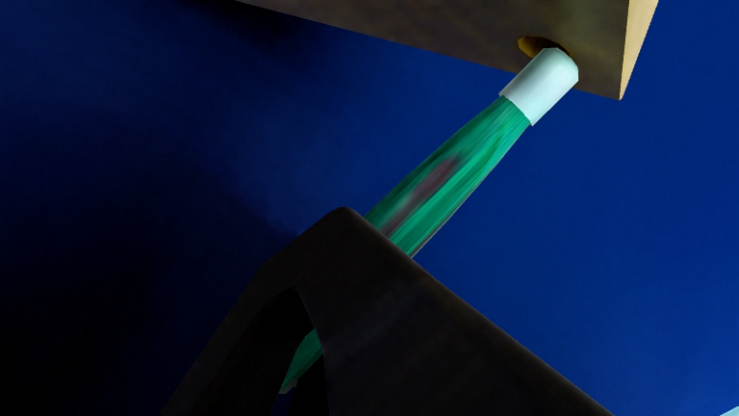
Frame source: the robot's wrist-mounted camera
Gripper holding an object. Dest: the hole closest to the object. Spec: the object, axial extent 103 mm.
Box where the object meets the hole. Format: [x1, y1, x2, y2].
[340, 0, 720, 380]
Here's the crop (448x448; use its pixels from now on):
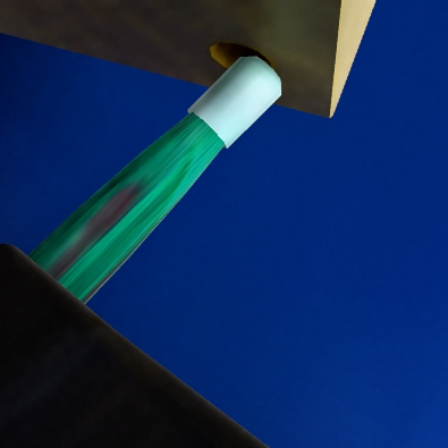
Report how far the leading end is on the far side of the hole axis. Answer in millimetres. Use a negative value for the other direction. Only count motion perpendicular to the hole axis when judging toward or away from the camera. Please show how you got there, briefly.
Leading end at (268, 68), hole at (240, 59)
Gap along the axis ≈ 1.9 mm
Pushed straight in, it lands at (275, 51)
Its miss has a component of 19.0 px toward the camera
Scale that way ≈ 4.36 px/mm
Offset = 19.0 / 4.36 = 4.4 mm
=> -4.4
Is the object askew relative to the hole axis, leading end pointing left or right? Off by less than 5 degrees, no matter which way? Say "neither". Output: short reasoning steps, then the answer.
Leading end at (268, 68)
20 mm back along its center line: (122, 213)
If it were straight, that would be at (195, 255)
The difference has a component of 84.4 px left
At about 10.36 px/mm, that's 84.4 / 10.36 = 8.1 mm
Its rear end leans asin(8.1 / 20) = 24° that way, so its leading end points right
=> Right
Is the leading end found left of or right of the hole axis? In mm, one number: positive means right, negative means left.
2.9
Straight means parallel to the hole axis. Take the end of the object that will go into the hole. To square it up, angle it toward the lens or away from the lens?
Away from the lens
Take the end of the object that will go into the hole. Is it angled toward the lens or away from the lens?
Toward the lens
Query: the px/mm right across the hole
9.8
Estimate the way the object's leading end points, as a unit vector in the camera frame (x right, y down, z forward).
[0.70, -0.70, -0.10]
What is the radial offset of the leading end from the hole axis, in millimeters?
5.2 mm
